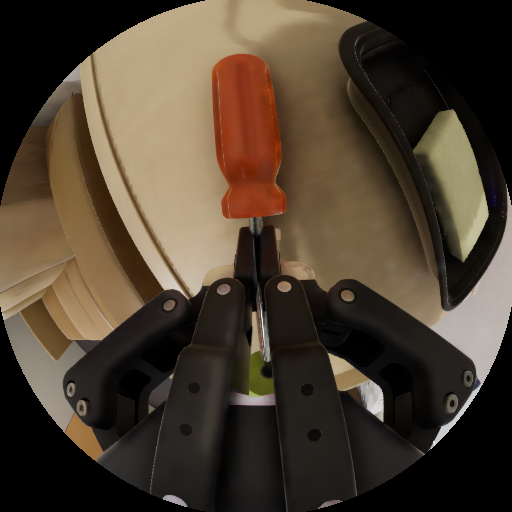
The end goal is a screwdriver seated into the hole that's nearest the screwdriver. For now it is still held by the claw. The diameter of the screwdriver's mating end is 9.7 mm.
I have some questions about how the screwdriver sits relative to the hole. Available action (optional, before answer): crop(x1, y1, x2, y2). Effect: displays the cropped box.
crop(210, 310, 310, 410)
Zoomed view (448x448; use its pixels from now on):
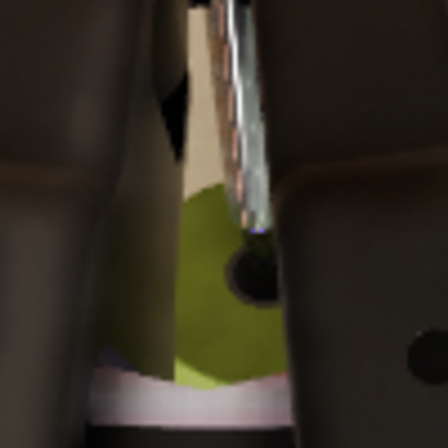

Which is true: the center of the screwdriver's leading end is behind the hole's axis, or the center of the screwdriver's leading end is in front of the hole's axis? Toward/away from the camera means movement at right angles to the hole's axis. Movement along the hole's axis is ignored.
behind

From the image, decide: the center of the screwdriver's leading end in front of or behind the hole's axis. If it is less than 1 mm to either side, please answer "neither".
behind

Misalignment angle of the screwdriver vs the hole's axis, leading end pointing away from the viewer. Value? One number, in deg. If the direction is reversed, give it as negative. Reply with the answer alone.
-8.2

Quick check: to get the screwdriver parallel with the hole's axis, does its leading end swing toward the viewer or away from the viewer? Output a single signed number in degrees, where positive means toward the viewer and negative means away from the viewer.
-8.2

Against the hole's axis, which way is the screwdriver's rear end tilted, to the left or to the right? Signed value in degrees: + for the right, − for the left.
-1.2
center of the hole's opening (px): (267, 272)
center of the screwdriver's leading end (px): (264, 256)
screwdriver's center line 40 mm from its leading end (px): (248, 74)
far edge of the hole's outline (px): (265, 244)
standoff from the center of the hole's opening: 2 mm
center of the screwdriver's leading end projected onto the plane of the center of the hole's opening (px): (264, 261)
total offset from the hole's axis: 2 mm
